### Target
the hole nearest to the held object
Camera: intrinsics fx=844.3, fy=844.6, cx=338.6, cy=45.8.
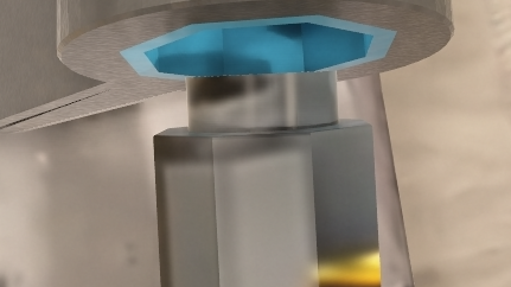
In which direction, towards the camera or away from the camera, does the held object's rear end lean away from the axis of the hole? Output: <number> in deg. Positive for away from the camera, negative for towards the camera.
12.9
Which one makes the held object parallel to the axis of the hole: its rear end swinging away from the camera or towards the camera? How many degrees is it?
12.9 degrees towards
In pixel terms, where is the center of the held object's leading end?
(261, 72)
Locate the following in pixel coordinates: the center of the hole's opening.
(260, 54)
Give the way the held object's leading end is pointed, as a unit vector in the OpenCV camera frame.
[-0.05, -1.00, 0.01]
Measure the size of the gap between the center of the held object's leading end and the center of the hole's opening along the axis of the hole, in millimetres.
2.6
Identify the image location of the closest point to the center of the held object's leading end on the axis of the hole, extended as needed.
(261, 72)
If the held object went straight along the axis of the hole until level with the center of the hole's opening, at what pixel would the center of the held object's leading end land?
(260, 54)
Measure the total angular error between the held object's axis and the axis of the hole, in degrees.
12.9
